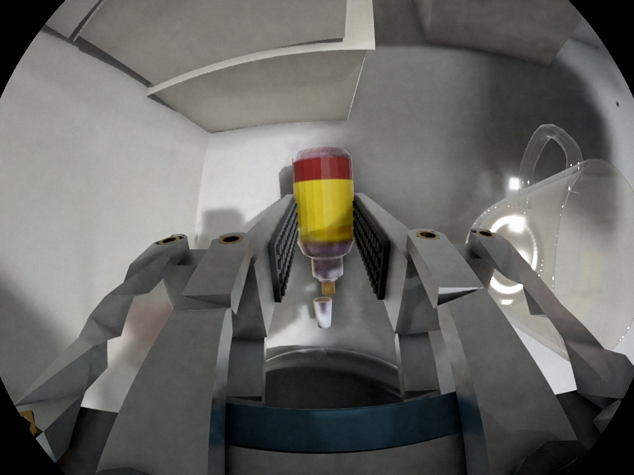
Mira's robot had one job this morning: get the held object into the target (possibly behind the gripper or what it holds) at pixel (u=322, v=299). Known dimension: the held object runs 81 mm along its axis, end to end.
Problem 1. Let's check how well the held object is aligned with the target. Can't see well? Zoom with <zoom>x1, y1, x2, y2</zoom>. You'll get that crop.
<zoom>280, 230, 380, 330</zoom>
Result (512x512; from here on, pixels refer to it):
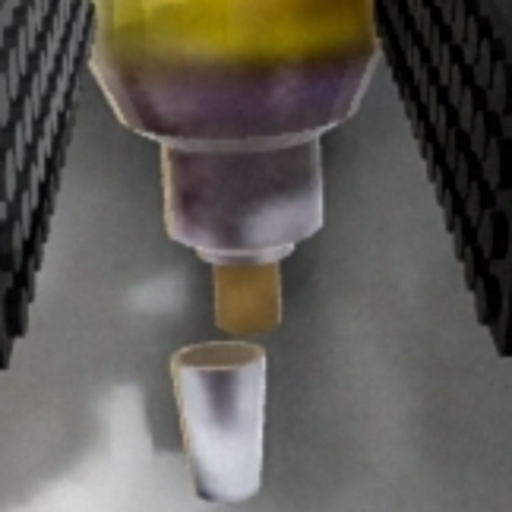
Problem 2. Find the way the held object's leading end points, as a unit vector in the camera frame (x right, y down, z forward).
[0.05, 0.99, 0.15]
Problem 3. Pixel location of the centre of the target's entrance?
(218, 355)
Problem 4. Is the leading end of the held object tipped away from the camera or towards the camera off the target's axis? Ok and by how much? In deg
7 deg away
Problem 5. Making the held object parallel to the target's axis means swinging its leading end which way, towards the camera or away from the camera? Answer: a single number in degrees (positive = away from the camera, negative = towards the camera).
-7
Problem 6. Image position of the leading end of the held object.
(248, 321)
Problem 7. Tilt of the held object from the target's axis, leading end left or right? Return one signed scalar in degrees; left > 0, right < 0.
+1
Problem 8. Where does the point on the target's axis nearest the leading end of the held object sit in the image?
(216, 335)
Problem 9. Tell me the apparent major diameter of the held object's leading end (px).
64
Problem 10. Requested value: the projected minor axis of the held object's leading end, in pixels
24
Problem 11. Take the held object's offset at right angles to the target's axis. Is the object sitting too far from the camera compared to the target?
Yes
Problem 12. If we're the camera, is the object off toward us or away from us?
away from us
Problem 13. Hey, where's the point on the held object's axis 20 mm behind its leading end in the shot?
(241, 154)
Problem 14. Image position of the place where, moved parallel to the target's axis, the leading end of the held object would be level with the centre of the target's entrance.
(249, 341)
